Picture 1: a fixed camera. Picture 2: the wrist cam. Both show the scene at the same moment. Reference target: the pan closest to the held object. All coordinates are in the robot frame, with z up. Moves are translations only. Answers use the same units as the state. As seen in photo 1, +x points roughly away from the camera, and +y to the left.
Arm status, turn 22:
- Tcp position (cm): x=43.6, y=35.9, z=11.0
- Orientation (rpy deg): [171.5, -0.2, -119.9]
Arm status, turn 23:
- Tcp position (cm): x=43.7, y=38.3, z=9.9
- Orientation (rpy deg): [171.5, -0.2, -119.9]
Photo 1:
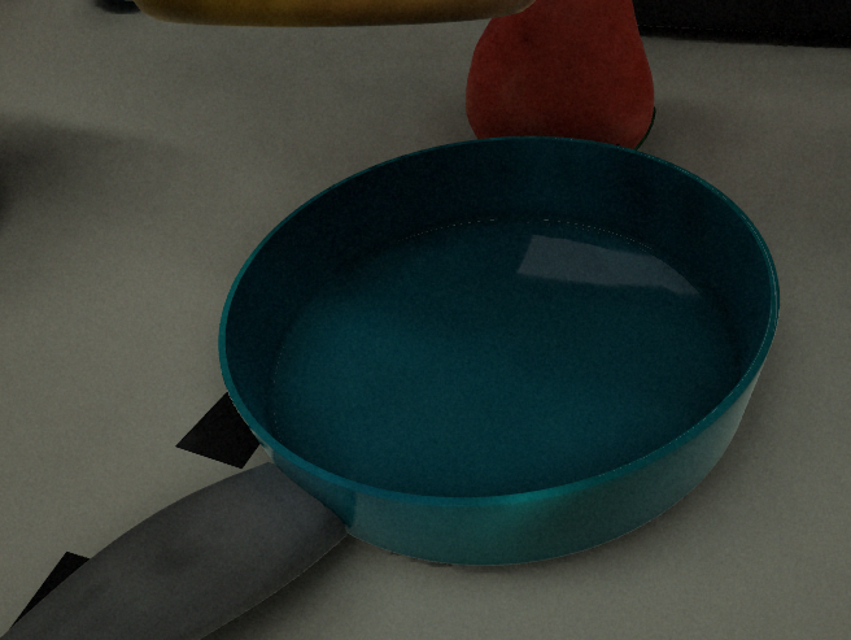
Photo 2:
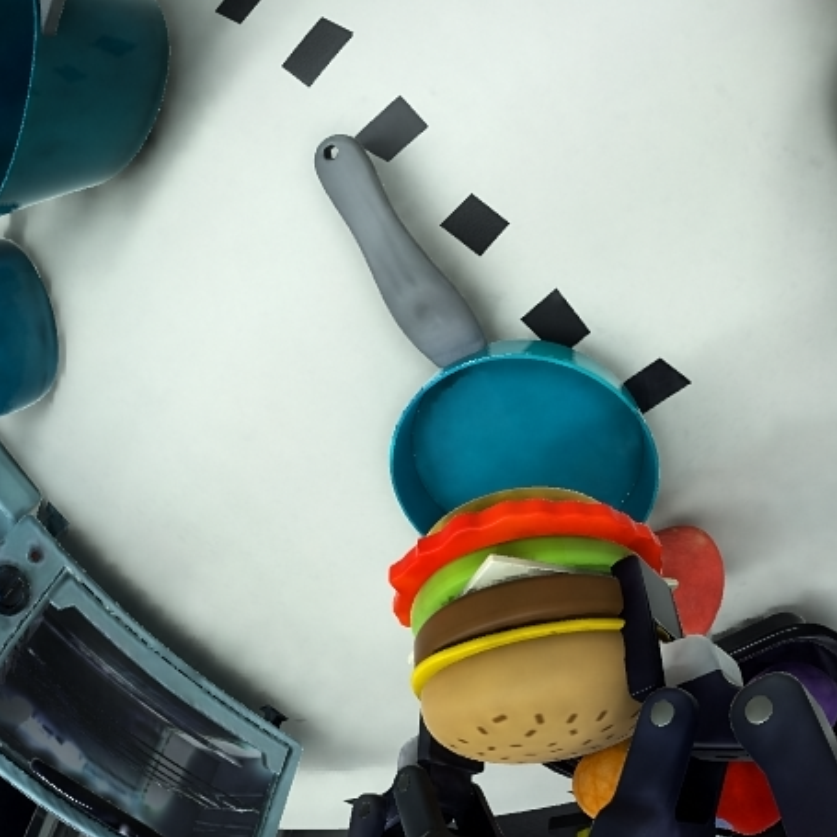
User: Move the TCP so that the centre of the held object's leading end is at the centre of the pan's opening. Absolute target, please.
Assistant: x=43.9, y=36.7, z=4.3
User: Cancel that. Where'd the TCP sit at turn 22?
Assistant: x=43.6, y=35.9, z=11.0
